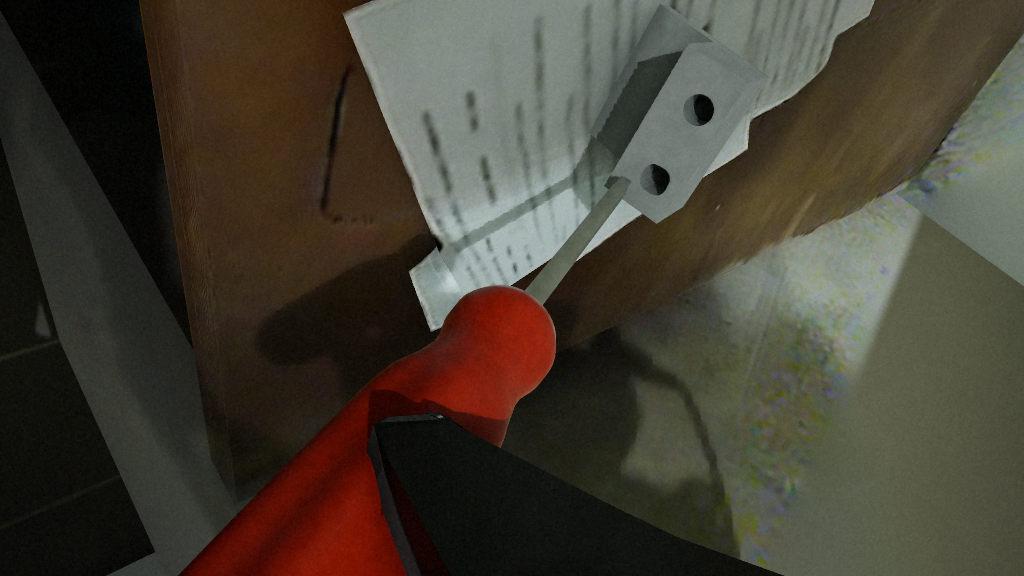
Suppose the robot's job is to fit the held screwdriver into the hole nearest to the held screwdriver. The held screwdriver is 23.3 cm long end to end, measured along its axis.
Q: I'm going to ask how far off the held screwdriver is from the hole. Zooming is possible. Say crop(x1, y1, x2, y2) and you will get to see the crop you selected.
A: crop(580, 130, 710, 260)
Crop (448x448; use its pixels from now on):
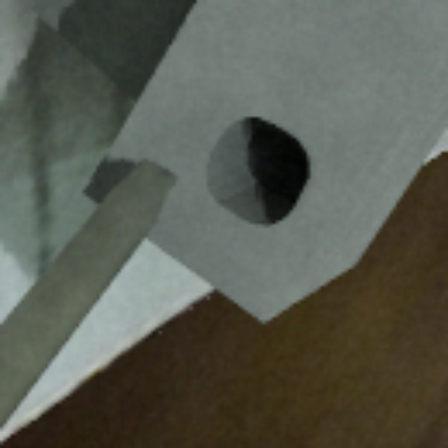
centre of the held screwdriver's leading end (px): (162, 170)
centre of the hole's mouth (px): (257, 171)
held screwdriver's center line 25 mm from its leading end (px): (107, 240)
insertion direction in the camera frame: [0.50, -0.29, 0.82]
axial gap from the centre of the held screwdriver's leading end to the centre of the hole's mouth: 4 mm
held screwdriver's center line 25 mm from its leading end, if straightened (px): (67, 213)
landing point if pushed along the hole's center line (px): (178, 163)
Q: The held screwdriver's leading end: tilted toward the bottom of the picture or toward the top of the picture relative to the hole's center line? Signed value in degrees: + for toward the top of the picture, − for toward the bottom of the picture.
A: 9.4
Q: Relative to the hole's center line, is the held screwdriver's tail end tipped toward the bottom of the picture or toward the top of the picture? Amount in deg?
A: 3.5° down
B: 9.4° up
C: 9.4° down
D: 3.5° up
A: C
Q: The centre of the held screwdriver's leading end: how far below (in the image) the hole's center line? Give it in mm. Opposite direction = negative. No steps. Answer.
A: -4
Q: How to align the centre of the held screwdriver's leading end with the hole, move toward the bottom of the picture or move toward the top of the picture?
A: down
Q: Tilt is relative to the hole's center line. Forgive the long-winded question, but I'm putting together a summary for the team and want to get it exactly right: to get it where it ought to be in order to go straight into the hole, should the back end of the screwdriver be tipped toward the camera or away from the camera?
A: Away
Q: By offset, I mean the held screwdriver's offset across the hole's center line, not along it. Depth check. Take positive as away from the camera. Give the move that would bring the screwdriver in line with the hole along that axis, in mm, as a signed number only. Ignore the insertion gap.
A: -8
